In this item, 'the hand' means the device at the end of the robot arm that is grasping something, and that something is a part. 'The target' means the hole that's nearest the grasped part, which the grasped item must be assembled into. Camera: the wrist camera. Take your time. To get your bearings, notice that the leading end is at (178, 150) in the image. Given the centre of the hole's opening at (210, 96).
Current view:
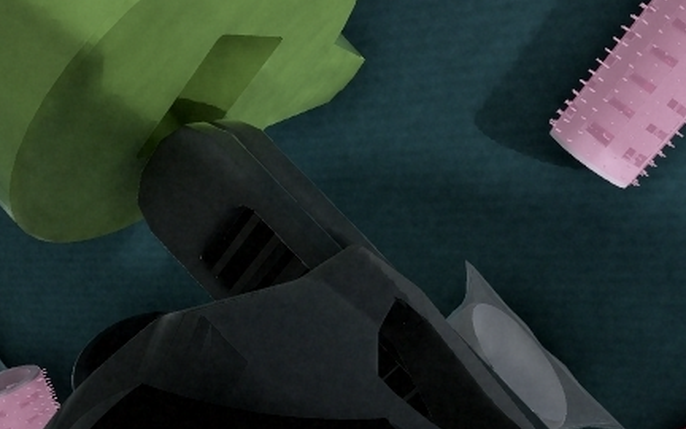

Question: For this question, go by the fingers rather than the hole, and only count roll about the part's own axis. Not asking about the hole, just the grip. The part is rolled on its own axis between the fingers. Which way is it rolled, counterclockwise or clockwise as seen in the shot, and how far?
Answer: Counterclockwise, 8°

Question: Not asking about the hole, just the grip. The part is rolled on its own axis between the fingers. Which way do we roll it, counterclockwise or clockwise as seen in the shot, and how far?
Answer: Clockwise, 8°

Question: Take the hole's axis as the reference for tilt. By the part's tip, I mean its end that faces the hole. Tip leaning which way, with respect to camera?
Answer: Away from the camera.

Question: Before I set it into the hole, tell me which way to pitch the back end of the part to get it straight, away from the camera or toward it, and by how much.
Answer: Away from the camera by 5°

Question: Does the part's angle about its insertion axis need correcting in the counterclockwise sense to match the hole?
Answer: No.

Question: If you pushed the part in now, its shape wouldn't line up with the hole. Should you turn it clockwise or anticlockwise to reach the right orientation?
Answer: Turn it clockwise.

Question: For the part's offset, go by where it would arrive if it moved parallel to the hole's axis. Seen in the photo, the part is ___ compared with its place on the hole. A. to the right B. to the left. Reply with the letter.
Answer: B

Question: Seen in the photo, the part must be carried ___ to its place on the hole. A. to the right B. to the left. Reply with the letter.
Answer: A

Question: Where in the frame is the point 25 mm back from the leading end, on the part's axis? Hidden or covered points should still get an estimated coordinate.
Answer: (279, 257)

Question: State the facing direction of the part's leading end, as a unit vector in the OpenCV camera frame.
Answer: [-0.69, -0.72, 0.10]

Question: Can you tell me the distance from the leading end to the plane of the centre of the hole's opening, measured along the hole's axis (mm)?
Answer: 3.3

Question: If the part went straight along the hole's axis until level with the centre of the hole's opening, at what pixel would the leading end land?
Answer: (165, 135)
